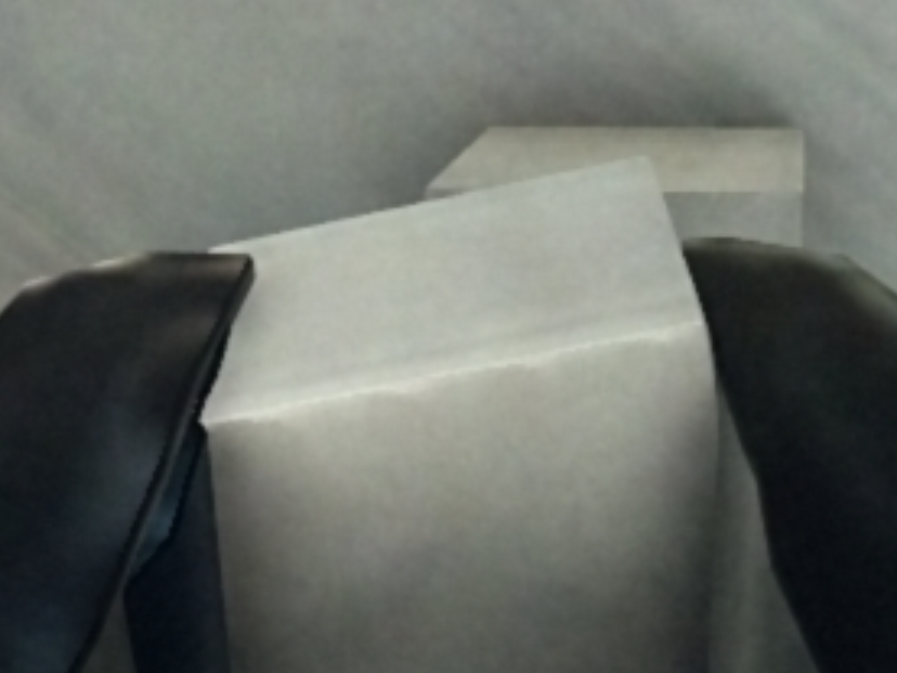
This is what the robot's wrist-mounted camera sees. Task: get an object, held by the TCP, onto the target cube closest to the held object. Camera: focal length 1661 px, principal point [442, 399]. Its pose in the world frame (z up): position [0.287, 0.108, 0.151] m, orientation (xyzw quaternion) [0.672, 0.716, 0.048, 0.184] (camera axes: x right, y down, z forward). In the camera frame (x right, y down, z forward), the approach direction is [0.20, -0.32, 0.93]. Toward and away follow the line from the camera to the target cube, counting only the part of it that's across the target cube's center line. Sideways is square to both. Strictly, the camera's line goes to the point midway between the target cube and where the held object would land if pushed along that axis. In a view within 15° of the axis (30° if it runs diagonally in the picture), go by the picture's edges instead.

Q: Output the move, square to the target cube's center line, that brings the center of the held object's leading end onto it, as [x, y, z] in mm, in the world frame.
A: [3.5, 7.1, 0.0]

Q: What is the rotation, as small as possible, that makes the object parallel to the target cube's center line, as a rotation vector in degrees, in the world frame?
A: [11, -5, 0]

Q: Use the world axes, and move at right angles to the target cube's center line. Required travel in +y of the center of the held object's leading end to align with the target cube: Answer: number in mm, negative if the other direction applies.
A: +7.1

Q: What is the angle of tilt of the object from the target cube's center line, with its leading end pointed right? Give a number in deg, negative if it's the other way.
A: -12

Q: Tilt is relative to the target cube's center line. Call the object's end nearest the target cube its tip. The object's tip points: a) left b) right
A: a

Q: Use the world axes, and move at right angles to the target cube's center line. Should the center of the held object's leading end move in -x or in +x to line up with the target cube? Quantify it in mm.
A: 3.5 mm +x

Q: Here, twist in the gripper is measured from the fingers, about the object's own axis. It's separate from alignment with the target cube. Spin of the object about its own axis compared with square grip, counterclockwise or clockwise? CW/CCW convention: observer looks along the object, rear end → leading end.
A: Counterclockwise

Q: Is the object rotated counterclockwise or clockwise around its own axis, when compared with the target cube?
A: Counterclockwise

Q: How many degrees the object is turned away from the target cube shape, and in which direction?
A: 11° counterclockwise

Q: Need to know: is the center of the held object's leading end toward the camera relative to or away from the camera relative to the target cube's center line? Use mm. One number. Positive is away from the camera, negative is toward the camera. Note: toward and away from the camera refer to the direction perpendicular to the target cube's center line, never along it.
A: -0.8

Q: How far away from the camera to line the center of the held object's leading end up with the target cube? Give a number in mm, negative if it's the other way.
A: +0.8

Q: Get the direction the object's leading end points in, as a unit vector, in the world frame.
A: [-0.09, -0.19, -0.98]
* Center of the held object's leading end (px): [473, 401]
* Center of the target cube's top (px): [608, 371]
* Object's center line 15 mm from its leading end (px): [473, 508]
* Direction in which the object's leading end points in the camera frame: [0.02, -0.41, 0.91]

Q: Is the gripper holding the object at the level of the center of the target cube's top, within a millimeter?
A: No
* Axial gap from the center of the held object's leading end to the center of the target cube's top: 19.8 mm
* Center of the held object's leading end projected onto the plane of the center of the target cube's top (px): [519, 320]
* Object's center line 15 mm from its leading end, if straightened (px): [425, 483]
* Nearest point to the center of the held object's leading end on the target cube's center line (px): [576, 461]
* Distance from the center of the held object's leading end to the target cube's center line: 7.9 mm
